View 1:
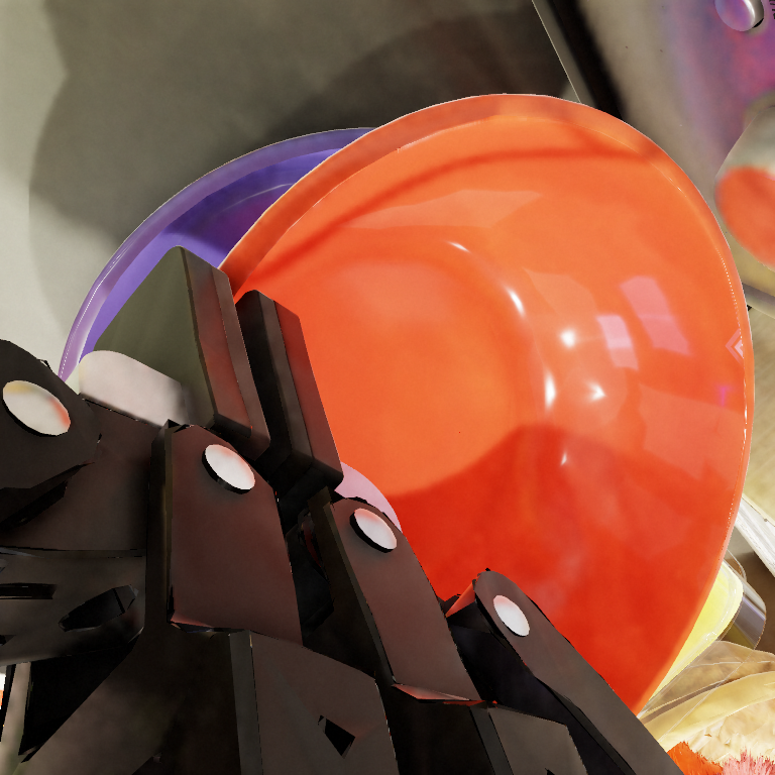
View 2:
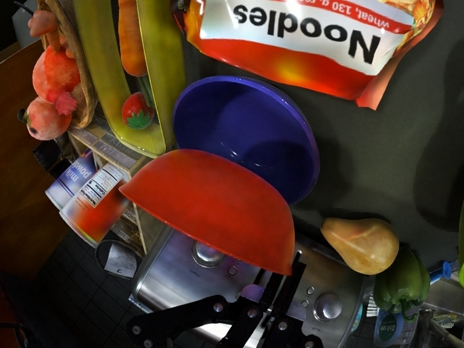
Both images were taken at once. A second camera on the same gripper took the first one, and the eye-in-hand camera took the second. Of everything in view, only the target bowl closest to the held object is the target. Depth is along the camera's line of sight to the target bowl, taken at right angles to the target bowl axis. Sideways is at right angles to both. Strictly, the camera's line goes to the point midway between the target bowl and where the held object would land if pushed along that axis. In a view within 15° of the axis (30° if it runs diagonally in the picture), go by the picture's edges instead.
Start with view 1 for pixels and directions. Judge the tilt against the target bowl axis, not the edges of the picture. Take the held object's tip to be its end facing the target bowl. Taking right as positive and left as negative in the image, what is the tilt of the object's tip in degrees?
-19.0°
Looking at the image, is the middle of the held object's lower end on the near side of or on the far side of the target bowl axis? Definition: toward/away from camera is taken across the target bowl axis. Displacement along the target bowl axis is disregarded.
Near side
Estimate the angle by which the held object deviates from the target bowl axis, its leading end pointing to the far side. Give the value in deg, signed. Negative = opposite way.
7.9
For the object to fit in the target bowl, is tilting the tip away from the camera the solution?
No
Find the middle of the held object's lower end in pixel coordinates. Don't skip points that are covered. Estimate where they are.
(373, 439)
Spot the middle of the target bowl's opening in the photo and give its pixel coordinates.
(353, 412)
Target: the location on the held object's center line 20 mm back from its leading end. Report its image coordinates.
(425, 465)
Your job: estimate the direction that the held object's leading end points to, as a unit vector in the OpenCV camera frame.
[-0.55, -0.21, 0.81]
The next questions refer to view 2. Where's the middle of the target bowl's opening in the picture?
(236, 155)
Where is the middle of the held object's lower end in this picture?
(230, 180)
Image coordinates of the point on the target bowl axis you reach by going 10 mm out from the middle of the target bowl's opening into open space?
(230, 163)
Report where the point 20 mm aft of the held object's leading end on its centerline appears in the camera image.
(219, 202)
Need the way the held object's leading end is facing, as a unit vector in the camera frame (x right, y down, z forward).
[0.43, -0.86, 0.28]
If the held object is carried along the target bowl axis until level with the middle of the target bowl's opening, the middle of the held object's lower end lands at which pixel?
(243, 161)
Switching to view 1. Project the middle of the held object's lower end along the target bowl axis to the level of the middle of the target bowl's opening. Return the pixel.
(343, 388)
